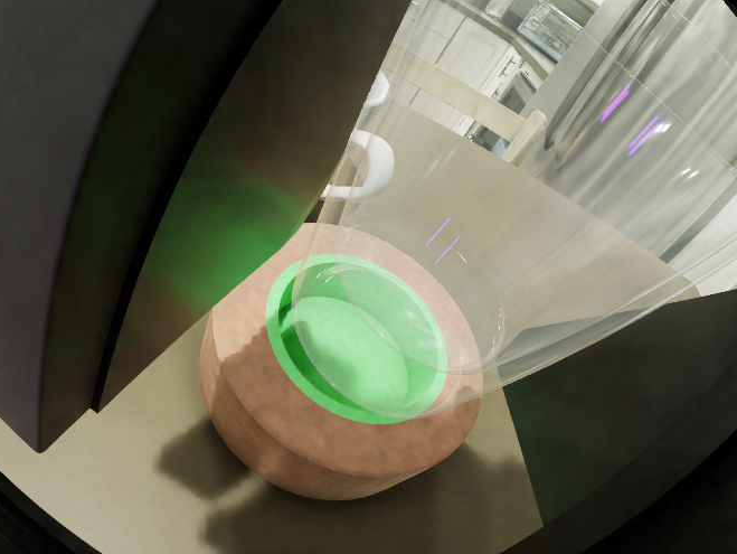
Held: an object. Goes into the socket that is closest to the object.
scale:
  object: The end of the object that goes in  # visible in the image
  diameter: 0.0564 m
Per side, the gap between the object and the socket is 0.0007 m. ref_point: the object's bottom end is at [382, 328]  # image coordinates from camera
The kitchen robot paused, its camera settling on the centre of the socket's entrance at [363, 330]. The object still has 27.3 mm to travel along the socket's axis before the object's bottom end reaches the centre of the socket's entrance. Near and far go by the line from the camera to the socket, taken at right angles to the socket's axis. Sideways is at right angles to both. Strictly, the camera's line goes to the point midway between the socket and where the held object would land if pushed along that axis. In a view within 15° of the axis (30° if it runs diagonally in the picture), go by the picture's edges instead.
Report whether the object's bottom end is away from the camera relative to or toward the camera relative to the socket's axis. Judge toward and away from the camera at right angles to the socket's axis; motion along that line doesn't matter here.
Toward
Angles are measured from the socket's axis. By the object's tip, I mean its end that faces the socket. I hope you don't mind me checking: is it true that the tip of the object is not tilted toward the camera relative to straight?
No
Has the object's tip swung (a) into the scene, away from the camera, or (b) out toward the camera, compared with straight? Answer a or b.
b
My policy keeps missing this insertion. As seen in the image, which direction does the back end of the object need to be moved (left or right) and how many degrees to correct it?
Left, 3 degrees
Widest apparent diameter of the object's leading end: 198 px
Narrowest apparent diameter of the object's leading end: 135 px
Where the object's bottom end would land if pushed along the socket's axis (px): [341, 376]
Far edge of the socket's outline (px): [400, 287]
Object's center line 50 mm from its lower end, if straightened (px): [507, 179]
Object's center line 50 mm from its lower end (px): [519, 183]
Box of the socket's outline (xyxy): [278, 262, 437, 411]
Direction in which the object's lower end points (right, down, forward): [-0.55, 0.67, 0.51]
